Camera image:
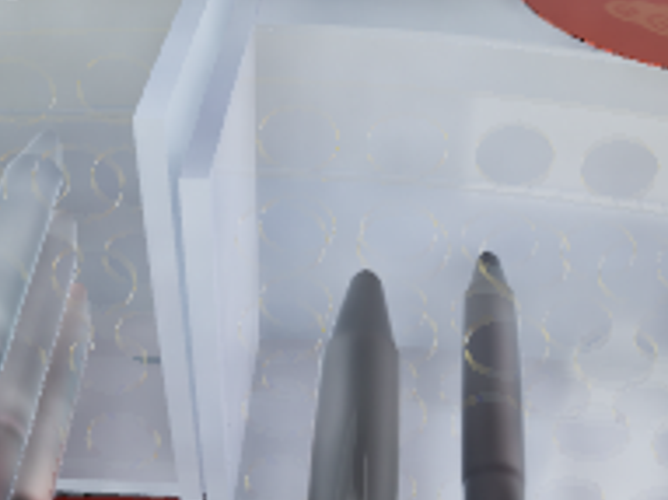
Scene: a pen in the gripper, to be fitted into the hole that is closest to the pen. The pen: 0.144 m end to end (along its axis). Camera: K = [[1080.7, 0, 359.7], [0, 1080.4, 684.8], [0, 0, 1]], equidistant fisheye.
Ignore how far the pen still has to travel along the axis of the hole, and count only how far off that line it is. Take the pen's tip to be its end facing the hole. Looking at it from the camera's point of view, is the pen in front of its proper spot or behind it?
front
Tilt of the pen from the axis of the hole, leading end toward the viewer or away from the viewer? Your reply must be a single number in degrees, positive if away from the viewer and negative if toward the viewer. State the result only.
-13.9
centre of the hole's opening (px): (403, 250)
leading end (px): (366, 274)
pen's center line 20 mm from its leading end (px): (358, 401)
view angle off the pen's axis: 51.3°
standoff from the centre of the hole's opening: 10 mm
